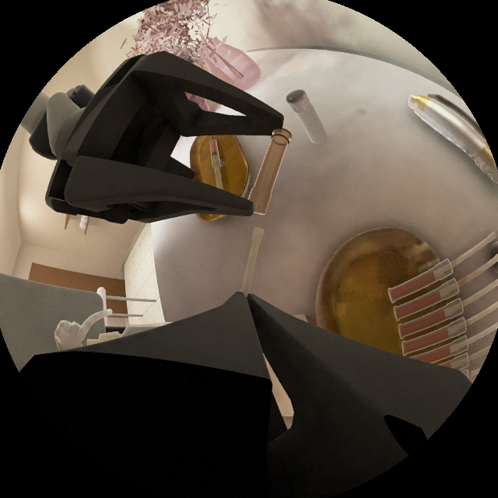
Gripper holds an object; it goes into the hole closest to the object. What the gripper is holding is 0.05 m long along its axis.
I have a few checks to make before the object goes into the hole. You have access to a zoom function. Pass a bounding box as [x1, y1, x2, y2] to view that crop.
[200, 190, 300, 290]
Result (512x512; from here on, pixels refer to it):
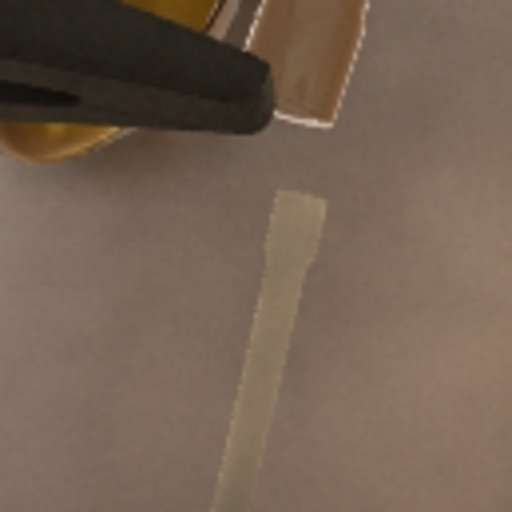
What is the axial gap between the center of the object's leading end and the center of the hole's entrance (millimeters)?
7 mm
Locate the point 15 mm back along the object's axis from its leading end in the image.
(262, 371)
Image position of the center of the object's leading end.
(303, 192)
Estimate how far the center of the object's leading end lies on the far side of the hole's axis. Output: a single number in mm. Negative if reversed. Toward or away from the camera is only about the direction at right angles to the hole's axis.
-3
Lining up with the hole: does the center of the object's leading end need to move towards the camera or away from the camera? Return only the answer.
Away
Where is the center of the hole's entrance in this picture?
(281, 106)
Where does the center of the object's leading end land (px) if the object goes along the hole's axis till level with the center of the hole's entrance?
(326, 112)
